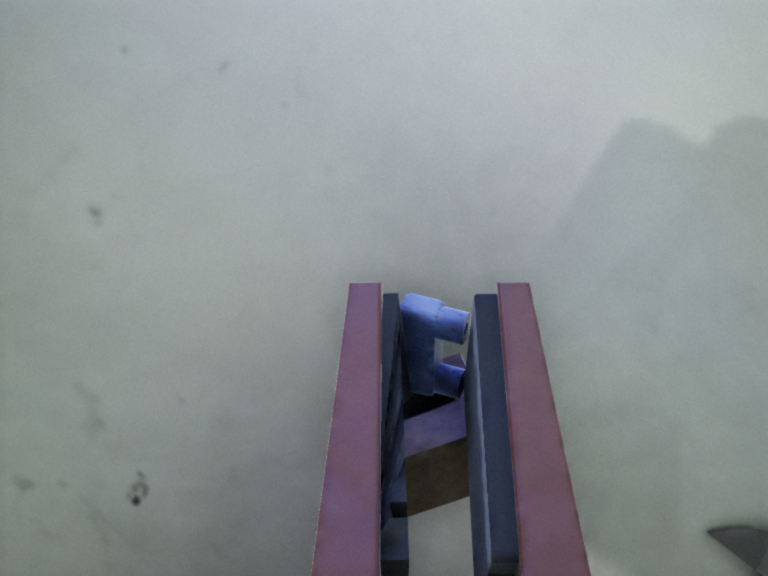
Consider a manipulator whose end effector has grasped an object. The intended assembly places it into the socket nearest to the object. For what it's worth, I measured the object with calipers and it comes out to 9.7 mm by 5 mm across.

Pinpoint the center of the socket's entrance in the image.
(422, 399)
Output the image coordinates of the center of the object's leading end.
(431, 388)
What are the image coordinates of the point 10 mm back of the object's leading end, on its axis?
(432, 346)
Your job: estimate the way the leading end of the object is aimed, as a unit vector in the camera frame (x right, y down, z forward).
[0.02, 0.70, 0.71]
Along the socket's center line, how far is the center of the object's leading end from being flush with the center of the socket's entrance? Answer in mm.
9.3 mm
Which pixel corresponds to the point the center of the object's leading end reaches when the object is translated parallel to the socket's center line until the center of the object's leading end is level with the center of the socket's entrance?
(442, 425)
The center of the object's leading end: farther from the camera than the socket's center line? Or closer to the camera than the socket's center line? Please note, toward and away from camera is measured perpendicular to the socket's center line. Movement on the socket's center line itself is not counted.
Closer
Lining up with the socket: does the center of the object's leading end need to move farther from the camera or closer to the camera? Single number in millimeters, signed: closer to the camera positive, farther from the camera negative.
-6.6
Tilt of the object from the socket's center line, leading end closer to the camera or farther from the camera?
Farther
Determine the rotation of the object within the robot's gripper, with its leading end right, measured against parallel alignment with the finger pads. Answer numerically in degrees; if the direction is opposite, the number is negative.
0
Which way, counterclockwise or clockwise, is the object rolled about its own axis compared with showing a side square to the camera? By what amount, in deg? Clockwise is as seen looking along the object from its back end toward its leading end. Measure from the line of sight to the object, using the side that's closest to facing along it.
16 degrees clockwise
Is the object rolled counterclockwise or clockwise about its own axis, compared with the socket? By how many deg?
33 degrees clockwise
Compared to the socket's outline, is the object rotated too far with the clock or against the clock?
with
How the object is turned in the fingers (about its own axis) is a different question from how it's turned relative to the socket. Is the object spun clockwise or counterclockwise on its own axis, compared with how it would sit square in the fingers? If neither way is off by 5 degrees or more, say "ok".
Clockwise
